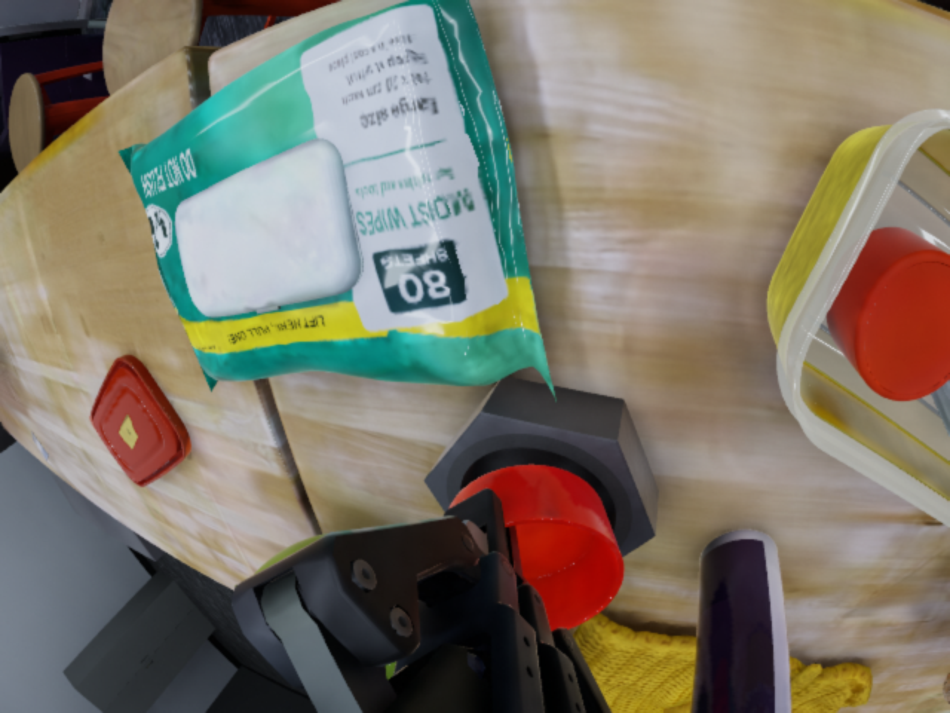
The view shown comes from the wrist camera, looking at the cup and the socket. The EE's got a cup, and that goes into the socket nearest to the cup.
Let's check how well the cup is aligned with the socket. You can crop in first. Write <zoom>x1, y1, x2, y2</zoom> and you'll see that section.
<zoom>420, 340, 730, 650</zoom>
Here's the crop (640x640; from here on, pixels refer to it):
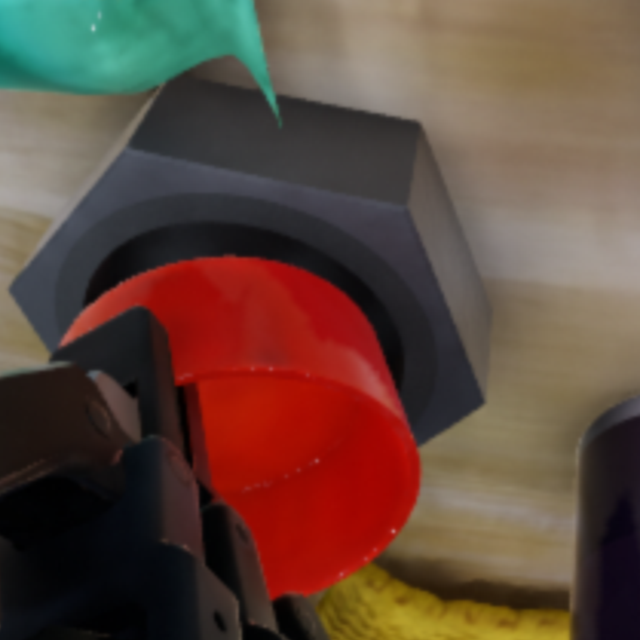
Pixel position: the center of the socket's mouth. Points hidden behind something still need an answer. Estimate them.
[238, 353]
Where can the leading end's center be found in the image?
[216, 385]
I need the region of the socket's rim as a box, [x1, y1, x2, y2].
[83, 221, 404, 457]
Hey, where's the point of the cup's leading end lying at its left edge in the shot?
[53, 359]
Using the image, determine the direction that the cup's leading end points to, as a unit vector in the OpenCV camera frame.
[0.02, -0.38, 0.93]
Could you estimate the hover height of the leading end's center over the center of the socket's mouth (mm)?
19 mm
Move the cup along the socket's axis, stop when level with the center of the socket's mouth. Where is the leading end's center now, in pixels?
[238, 326]
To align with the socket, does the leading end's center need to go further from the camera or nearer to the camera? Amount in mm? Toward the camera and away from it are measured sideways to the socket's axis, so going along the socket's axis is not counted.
further, 9 mm
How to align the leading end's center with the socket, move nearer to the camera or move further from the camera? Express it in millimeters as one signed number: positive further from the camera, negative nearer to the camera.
9
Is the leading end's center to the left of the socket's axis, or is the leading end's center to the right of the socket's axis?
left
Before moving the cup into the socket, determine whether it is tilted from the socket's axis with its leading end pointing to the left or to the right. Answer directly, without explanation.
left
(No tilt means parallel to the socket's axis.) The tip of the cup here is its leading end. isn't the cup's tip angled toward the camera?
no
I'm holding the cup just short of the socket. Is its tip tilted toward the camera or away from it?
Away from the camera.
